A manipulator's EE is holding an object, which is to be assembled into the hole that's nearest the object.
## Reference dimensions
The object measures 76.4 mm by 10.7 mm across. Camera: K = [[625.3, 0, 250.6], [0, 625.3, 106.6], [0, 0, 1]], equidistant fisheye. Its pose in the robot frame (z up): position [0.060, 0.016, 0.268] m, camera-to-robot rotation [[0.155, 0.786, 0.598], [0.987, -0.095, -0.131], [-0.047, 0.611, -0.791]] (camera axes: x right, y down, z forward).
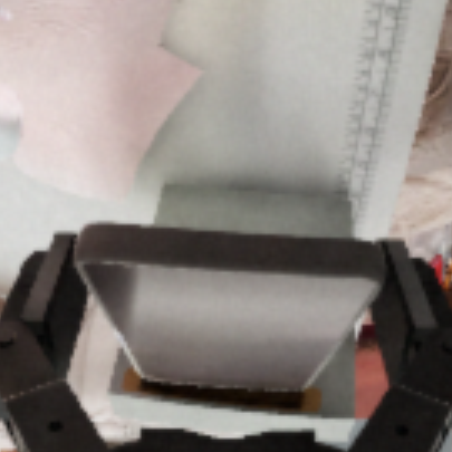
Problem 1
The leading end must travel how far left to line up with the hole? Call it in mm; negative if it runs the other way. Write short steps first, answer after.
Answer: Leading end at x=224, y=377, hole at x=221, y=391
Gap along the axis ≈ 6.9 mm
Pushed straight in, it lands at x=224, y=383
Its miss has a component of 3.2 px right
Scale that way ≈ 2.15 px/mm
Offset = 3.2 / 2.15 = 1.5 mm
Final answer: 1.5
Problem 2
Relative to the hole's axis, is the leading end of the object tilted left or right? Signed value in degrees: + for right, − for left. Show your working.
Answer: Leading end at x=224, y=377
50 mm back along its center line: x=225, y=353
If it were straight, that would be at x=224, y=319
The difference has a component of 0.8 px right
At about 2.57 px/mm, that's 0.8 / 2.57 = 0.3 mm
Its back end leans asin(0.3 / 50) = 0° that way
Final answer: 0
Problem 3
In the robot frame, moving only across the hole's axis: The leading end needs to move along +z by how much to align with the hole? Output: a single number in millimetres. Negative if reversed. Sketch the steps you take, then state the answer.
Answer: Move right ≈ -1.5 mm, along [0.19, 0.98, -0.07]
Move farther from the camera ≈ -3.9 mm, along [-0.01, -0.07, -1.00]
z: -1.5 × -0.07 + -3.9 × -1.0 = 4.0 mm
Final answer: 4.0
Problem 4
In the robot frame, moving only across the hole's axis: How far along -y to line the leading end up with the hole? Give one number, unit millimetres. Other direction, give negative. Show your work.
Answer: Move right ≈ -1.5 mm, along [0.19, 0.98, -0.07]
Move farther from the camera ≈ -3.9 mm, along [-0.01, -0.07, -1.00]
y: -1.5 × 0.98 + -3.9 × -0.07 = -1.2 mm
Final answer: 1.2
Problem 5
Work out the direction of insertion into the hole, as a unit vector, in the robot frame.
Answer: [0.98, -0.19, 0.00]
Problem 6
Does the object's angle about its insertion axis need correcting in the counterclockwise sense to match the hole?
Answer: No.
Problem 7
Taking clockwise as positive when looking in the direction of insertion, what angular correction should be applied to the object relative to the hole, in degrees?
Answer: 3°
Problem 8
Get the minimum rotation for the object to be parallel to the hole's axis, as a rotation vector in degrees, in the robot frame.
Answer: [-3, -16, 2]
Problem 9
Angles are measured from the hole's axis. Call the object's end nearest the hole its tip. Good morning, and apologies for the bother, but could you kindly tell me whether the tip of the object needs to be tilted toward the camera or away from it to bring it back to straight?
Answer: Toward
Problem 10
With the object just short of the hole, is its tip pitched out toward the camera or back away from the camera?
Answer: Back away from the camera
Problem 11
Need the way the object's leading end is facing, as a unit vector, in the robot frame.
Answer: [0.94, -0.21, -0.28]
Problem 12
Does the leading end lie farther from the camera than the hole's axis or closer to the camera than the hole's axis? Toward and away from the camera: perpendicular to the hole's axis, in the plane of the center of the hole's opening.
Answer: farther
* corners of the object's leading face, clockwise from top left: x=150, y=360, x=299, y=370, x=299, y=391, x=148, y=381
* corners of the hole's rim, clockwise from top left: x=142, y=370, x=304, y=388, x=303, y=409, x=137, y=390
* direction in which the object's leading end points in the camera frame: [-0.05, 0.58, 0.81]
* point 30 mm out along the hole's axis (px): x=221, y=360
